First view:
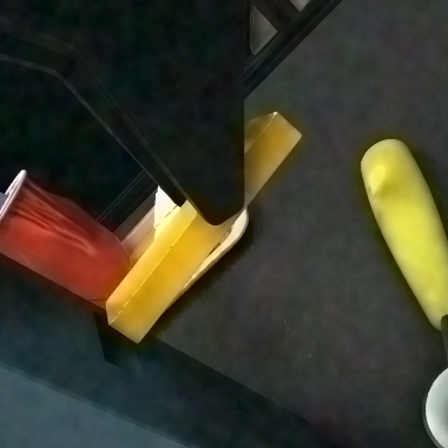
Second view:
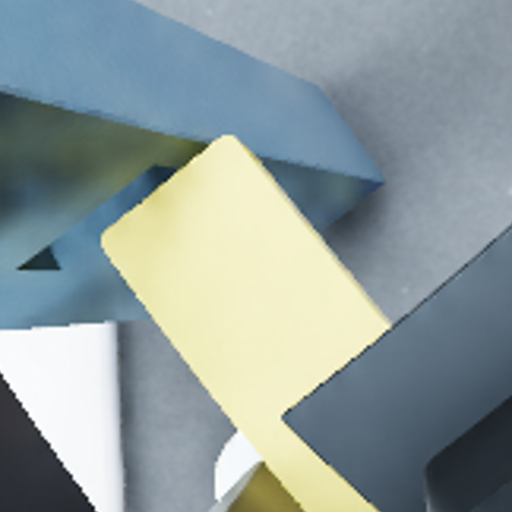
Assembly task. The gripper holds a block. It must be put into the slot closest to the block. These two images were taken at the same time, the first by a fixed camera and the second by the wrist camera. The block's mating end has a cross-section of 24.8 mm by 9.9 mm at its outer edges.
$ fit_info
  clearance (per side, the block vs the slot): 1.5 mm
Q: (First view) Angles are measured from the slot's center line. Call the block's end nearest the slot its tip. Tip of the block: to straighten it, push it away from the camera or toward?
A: Away
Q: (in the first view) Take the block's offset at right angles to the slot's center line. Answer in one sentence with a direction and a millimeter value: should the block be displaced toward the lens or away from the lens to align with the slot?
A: It should be displaced 11 mm toward the lens.
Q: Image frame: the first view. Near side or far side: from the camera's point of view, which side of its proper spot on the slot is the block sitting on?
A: Far side
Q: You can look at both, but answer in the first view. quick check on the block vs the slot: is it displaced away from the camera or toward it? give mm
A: away from the camera, 11 mm
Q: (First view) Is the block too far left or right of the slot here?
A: left
